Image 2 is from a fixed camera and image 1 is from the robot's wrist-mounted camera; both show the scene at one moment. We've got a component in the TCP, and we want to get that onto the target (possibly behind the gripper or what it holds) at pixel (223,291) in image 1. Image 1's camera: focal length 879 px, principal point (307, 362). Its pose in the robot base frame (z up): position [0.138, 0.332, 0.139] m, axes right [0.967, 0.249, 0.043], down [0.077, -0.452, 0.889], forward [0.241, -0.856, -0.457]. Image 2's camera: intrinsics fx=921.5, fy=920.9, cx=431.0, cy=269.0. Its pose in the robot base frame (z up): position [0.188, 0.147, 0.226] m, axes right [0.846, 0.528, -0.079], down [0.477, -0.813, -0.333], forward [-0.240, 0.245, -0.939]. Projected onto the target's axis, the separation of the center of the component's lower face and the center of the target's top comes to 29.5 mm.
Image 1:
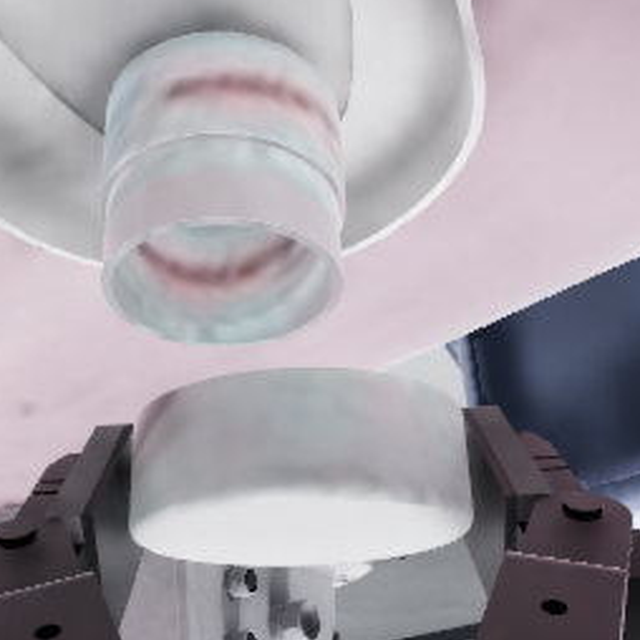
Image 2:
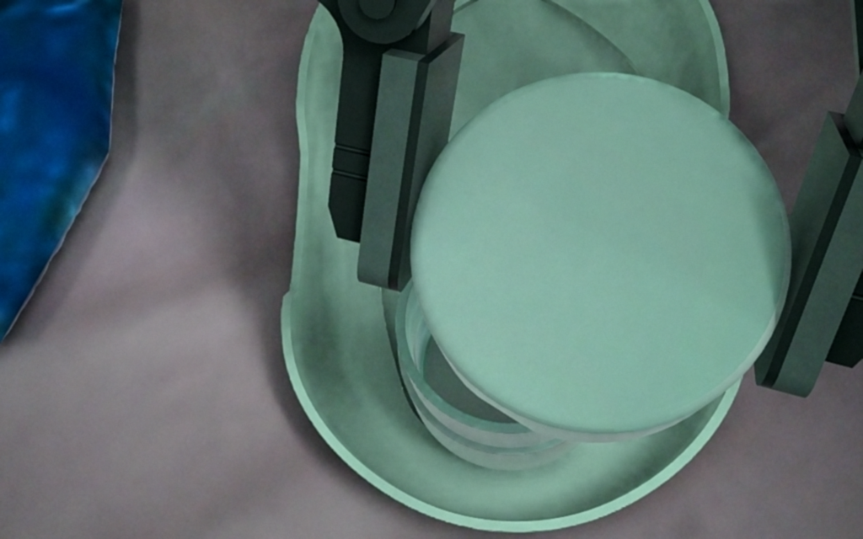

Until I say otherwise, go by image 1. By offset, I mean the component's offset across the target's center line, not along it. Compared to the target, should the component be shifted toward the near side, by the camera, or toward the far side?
Toward the far side, 3.3 mm.

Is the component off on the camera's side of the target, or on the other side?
the camera's side

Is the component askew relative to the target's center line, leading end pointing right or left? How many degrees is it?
0 degrees

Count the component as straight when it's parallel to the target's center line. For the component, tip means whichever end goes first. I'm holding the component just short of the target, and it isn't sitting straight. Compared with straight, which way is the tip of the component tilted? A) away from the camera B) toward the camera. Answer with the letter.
B

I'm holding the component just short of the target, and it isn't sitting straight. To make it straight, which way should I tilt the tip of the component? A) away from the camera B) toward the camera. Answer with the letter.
A
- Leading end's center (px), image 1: (298, 427)
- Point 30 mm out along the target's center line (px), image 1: (223, 439)
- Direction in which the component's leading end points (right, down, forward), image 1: [-0.03, -0.92, 0.38]
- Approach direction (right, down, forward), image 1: [-0.04, -0.89, 0.46]
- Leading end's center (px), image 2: (590, 273)
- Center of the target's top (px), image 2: (509, 318)
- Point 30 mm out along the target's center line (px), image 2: (509, 267)
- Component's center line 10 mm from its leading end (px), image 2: (593, 257)
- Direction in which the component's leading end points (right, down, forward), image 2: [0.11, 0.26, 0.96]
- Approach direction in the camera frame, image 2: [0.08, 0.33, 0.94]
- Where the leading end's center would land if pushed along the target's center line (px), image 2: (577, 323)
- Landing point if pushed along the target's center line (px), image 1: (292, 281)
